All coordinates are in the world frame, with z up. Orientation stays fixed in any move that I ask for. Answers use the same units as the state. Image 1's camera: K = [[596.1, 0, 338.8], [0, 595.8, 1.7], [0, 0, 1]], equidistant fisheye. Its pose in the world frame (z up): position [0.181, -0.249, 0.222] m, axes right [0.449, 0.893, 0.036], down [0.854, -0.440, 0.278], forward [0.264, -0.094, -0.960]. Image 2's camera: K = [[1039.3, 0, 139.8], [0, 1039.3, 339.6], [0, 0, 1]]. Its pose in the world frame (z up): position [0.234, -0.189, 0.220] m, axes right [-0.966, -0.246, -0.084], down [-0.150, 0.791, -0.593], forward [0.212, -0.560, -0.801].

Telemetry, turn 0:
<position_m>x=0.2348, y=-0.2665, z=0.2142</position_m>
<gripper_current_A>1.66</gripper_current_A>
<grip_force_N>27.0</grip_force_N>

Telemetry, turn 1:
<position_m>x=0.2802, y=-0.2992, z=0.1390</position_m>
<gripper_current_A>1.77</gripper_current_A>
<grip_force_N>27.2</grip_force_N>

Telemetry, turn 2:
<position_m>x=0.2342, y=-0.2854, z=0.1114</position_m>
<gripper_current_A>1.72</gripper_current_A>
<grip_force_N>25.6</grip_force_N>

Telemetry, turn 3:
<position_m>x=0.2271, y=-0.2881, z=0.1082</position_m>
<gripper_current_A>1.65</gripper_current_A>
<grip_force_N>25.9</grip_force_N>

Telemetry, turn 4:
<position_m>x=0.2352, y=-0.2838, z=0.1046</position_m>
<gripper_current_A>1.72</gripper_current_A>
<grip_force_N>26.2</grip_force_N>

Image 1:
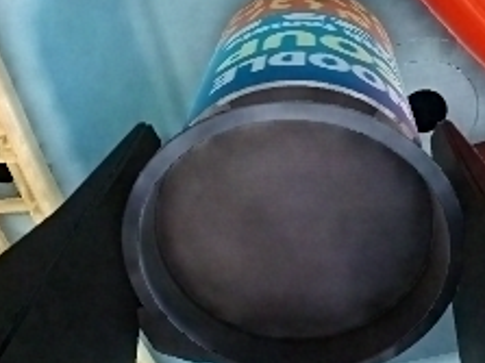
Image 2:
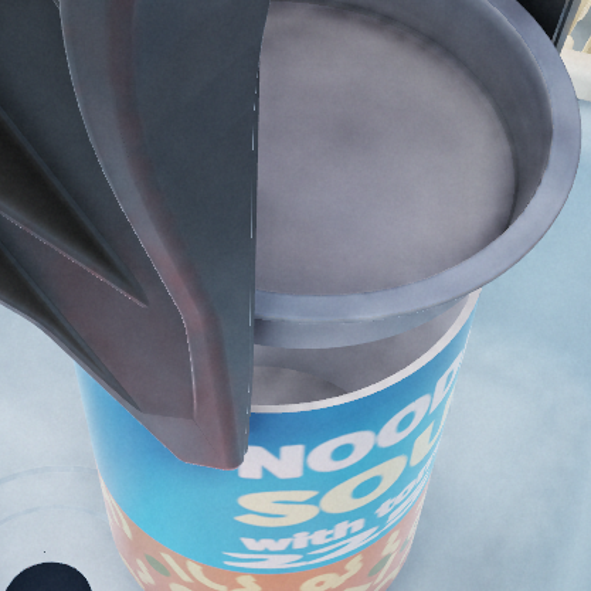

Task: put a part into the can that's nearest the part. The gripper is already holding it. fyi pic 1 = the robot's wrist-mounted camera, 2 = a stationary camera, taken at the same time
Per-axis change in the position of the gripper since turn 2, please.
x=0.0010, y=0.0016, z=-0.0068
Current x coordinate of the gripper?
0.2352 m
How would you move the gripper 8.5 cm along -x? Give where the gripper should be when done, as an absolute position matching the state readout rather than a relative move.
x=0.1502, y=-0.2838, z=0.1046
